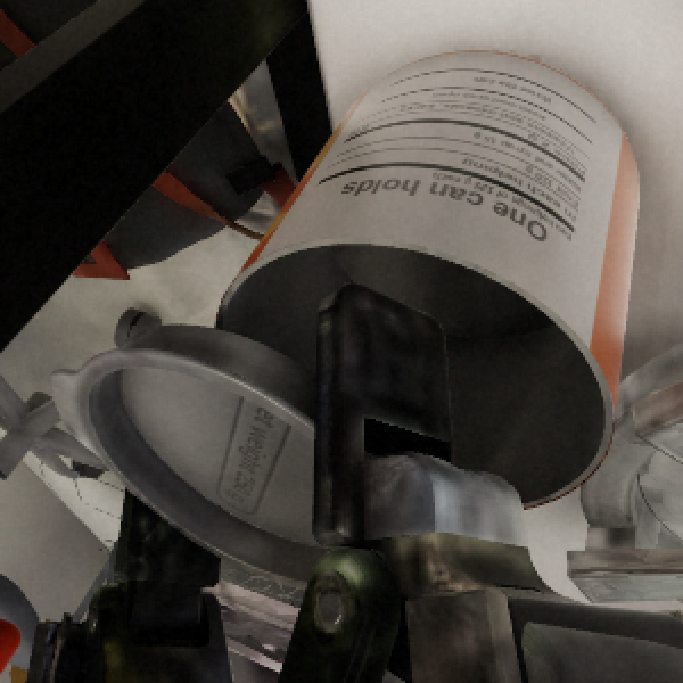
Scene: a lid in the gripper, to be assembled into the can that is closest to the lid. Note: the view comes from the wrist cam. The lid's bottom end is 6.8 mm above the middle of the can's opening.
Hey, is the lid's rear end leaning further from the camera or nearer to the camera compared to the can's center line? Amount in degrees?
1° nearer
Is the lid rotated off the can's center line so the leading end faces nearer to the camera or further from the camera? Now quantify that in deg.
1° further
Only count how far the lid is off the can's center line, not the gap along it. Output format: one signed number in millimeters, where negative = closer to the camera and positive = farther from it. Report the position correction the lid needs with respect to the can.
-23.0
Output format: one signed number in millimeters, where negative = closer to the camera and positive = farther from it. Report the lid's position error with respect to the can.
23.0
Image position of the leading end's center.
(254, 449)
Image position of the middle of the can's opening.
(394, 401)
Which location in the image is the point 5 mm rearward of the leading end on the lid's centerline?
(240, 470)
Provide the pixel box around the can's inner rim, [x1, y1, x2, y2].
[221, 246, 605, 509]
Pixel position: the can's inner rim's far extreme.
(345, 480)
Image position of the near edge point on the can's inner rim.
(476, 268)
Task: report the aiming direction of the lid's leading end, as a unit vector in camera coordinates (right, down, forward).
[0.43, -0.69, 0.59]
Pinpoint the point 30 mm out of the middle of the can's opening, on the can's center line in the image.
(331, 567)
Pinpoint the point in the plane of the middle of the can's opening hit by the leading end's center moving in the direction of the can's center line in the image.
(268, 422)
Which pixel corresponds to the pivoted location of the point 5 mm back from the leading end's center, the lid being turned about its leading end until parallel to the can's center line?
(242, 471)
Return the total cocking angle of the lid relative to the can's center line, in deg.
5
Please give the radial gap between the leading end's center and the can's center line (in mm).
29.6
